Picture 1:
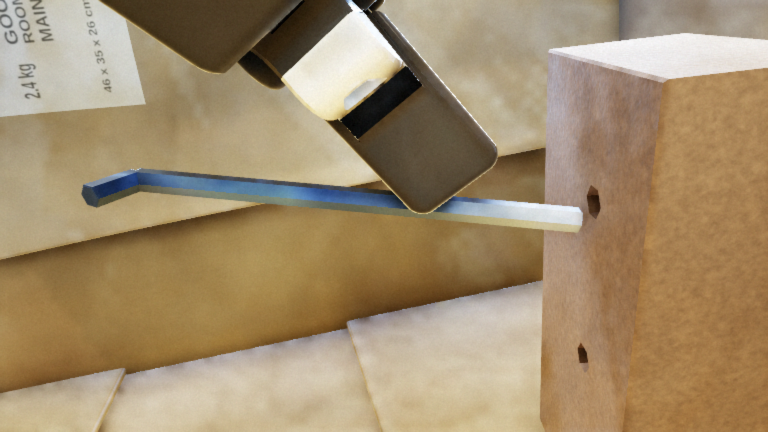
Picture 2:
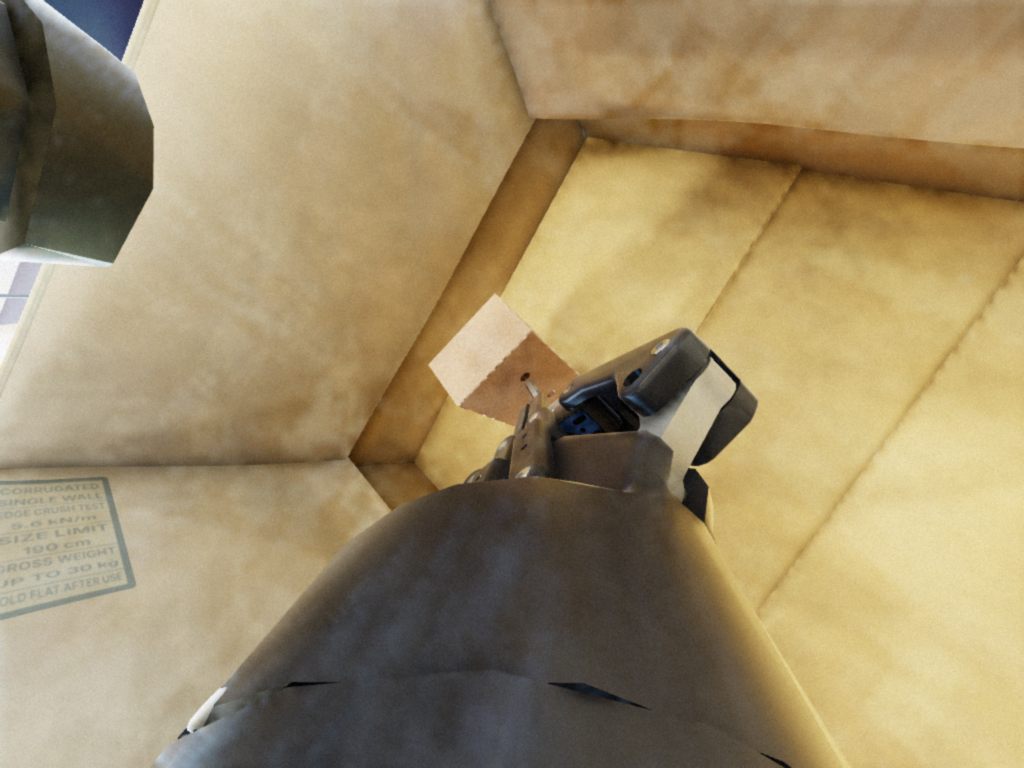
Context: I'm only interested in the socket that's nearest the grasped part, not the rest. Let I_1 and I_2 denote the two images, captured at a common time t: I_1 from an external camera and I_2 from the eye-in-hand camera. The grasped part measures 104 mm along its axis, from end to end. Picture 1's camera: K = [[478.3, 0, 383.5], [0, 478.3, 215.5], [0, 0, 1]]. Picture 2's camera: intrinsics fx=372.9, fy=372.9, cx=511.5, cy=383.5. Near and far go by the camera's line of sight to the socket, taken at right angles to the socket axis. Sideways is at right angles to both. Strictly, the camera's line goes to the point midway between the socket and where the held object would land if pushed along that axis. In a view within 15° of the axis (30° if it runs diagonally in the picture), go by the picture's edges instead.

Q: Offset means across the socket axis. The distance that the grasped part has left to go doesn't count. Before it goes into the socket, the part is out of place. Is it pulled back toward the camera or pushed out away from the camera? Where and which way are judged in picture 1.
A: Pushed out
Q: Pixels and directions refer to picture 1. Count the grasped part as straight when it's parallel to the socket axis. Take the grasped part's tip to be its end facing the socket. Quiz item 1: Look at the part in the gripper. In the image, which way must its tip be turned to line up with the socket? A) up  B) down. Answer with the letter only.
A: A
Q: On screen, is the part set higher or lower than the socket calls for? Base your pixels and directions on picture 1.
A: lower
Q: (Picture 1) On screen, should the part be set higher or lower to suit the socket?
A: higher
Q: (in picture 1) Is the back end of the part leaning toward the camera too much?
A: No
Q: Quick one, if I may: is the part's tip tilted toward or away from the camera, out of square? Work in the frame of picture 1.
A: Toward
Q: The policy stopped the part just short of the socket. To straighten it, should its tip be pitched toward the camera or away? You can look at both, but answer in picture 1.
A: Its tip should be pitched away from the camera.
